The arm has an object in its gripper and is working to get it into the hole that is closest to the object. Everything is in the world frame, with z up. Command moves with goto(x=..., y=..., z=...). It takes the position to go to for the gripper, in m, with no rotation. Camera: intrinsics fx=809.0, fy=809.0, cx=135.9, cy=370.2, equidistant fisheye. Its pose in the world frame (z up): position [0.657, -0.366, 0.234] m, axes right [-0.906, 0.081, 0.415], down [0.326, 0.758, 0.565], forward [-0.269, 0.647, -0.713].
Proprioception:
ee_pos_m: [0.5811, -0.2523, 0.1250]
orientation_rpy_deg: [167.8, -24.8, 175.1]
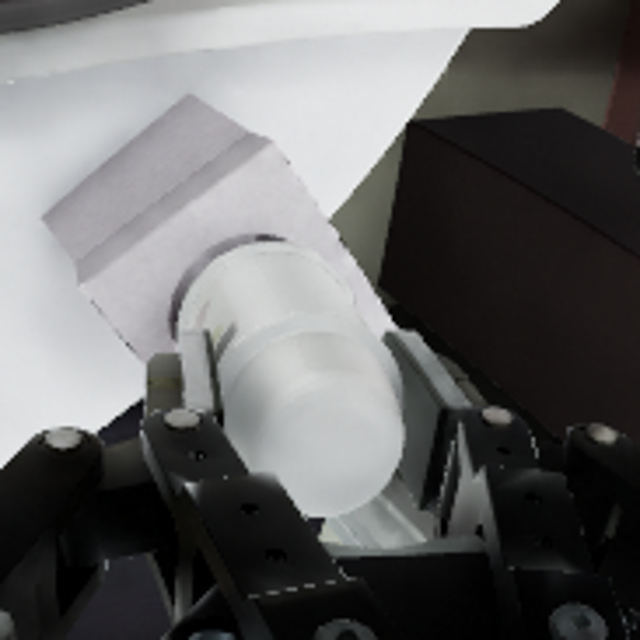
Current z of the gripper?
0.1250 m

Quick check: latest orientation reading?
[167.8, -24.8, 175.1]

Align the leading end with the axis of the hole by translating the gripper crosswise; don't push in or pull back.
goto(x=0.5796, y=-0.2480, z=0.1269)
